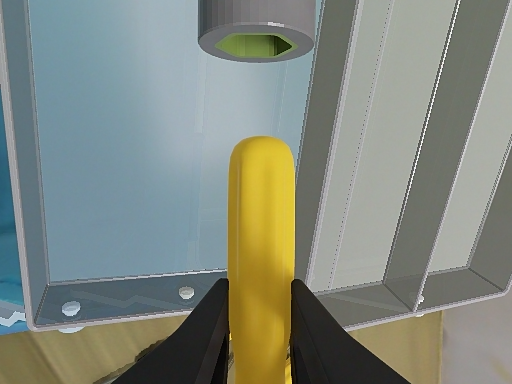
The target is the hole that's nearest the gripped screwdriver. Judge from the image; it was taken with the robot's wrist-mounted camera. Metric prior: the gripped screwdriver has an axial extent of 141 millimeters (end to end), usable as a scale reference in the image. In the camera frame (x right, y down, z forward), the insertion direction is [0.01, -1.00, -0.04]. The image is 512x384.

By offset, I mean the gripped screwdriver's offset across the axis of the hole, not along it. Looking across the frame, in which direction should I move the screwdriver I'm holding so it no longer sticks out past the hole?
To the left.

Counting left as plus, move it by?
1.8 mm

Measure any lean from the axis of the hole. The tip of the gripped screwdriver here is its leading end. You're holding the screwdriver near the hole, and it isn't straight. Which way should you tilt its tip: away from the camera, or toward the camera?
toward

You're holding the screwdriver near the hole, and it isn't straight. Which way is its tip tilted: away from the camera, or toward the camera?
away

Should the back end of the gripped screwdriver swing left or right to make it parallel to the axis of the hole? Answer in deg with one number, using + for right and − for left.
0
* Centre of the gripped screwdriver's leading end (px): [261, 137]
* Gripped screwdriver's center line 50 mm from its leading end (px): [260, 318]
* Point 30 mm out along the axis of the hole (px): [255, 155]
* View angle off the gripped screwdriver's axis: 81 degrees
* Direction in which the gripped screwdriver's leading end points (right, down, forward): [0.01, -1.00, 0.01]
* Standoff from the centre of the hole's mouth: 25.0 mm
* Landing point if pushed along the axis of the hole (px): [262, 45]
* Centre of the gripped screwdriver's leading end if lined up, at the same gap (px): [255, 137]
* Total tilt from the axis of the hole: 3 degrees
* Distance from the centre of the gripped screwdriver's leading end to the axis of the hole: 1.9 mm
